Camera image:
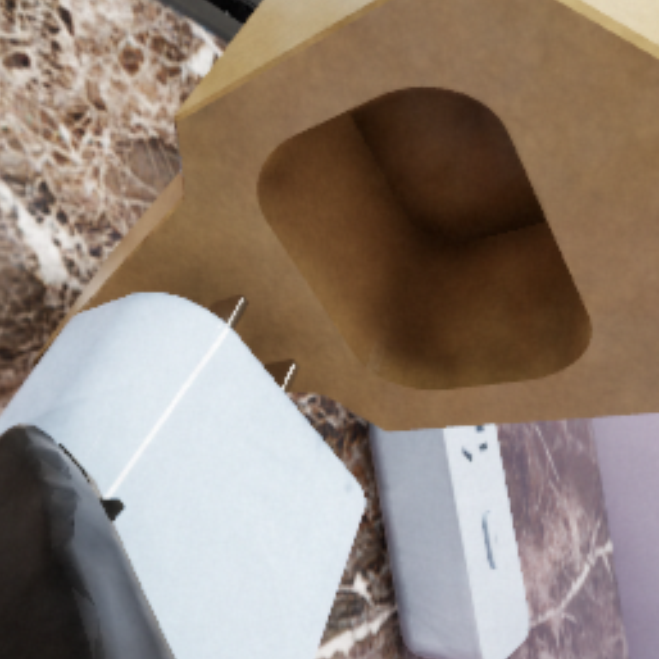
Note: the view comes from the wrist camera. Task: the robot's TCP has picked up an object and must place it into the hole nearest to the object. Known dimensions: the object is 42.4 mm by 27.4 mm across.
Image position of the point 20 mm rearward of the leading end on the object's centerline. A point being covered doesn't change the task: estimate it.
[198, 445]
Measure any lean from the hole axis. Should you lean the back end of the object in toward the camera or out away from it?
toward
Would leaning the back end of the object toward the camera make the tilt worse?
No
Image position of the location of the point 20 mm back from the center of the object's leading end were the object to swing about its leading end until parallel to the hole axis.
[202, 445]
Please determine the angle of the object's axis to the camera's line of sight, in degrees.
51
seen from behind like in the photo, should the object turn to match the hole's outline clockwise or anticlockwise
clockwise
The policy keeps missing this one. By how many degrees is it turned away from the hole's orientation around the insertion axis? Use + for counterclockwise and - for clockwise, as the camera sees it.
3°
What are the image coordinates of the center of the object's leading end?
[256, 333]
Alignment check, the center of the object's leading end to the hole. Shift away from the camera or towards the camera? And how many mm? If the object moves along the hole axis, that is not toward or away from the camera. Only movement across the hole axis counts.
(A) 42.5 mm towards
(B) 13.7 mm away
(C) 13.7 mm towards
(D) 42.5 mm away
C
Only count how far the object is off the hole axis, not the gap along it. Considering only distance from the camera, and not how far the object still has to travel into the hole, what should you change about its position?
Move it closer to the camera
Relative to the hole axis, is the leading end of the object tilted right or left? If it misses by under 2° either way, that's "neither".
neither
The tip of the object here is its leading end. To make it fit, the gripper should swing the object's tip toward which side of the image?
Left
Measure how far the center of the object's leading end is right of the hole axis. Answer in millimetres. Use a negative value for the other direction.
-15.4
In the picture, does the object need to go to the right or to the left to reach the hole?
It needs to go to the right.
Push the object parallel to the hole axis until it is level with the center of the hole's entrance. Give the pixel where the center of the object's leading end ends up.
[272, 299]
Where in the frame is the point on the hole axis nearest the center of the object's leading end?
[404, 304]
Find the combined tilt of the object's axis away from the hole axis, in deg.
2
